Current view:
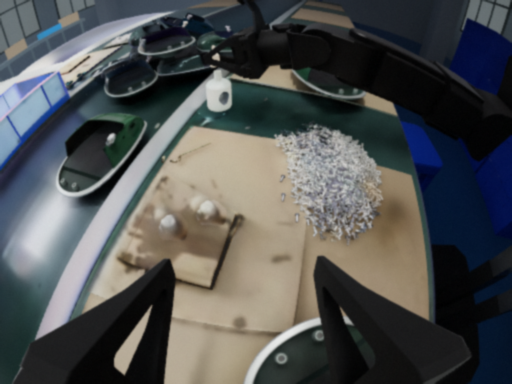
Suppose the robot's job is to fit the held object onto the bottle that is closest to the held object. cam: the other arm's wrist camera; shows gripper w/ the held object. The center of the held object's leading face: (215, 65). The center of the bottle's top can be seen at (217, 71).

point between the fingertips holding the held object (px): (207, 57)
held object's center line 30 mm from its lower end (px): (213, 49)
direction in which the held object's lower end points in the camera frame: [0.04, 0.62, 0.79]
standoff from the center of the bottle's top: 1.17 cm
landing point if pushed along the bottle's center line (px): (215, 71)
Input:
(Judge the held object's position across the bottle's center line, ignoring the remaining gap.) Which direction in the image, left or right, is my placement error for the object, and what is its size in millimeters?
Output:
Left, 2.8 mm
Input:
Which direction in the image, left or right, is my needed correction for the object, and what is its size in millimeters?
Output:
Right, 2.8 mm
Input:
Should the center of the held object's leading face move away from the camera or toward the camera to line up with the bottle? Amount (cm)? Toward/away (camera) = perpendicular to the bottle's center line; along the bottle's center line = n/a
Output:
Unclear from this view: probably between 0.60 cm toward and 1.40 cm away. I'd look again from closer, or from another side.
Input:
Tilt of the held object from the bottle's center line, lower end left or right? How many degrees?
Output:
right, 3.2 degrees
